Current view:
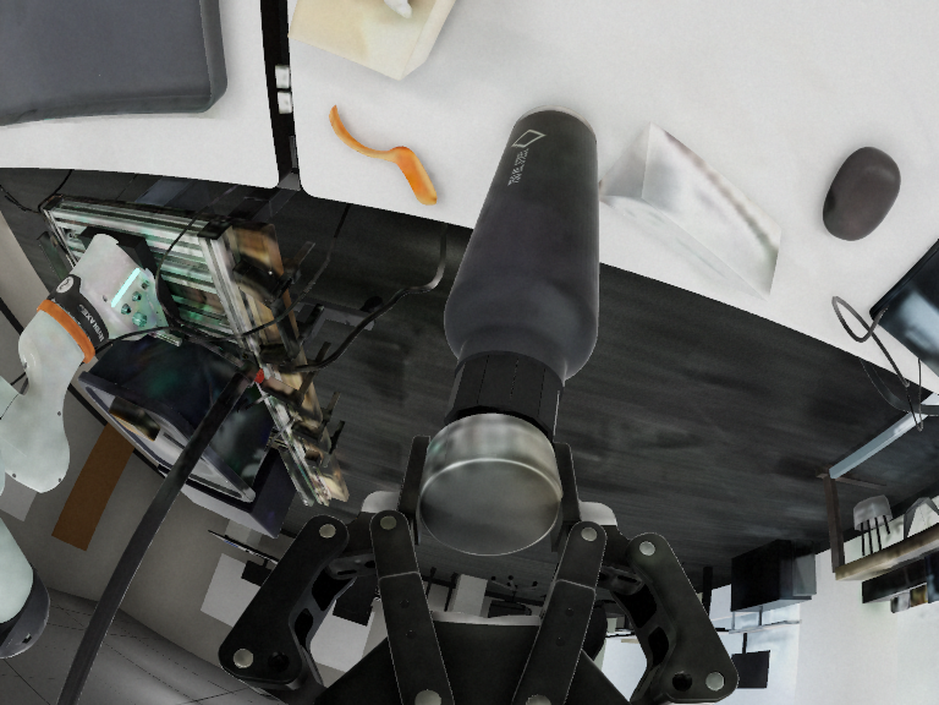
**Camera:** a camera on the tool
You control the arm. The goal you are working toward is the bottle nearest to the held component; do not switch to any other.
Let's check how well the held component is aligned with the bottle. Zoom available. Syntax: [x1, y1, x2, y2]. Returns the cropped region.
[410, 350, 620, 560]
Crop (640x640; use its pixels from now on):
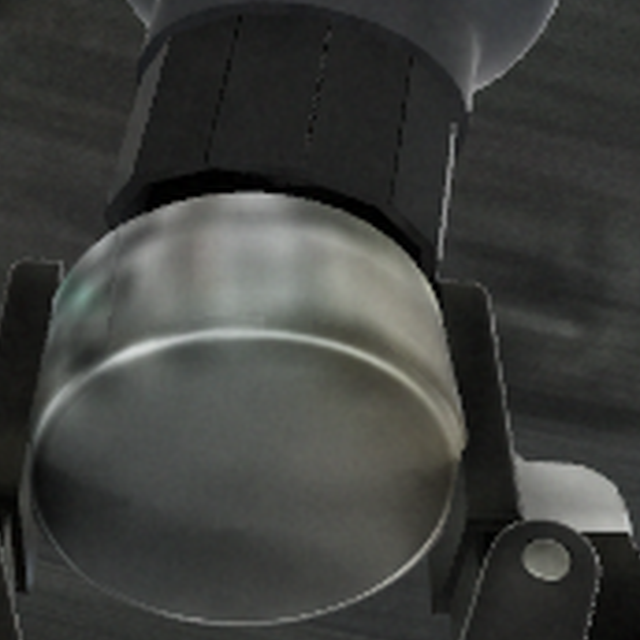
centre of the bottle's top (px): x=270, y=255
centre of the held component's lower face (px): x=243, y=359
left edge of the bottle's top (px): x=103, y=218
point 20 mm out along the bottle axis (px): x=238, y=397
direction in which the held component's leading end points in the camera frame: [0.02, -0.41, 0.91]
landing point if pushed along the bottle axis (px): x=265, y=262
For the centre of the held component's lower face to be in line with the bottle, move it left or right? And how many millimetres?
right, 0.4 mm
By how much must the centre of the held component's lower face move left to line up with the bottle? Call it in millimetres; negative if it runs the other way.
-0.4
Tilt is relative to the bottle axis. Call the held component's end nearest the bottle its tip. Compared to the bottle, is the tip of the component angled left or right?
Left.
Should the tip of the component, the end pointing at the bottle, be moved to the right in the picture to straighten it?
Yes
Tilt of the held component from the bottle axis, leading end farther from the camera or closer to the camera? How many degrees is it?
farther, 28°
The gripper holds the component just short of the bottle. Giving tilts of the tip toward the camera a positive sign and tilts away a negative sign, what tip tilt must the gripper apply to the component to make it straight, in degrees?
+28°
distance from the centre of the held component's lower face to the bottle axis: 2.2 mm
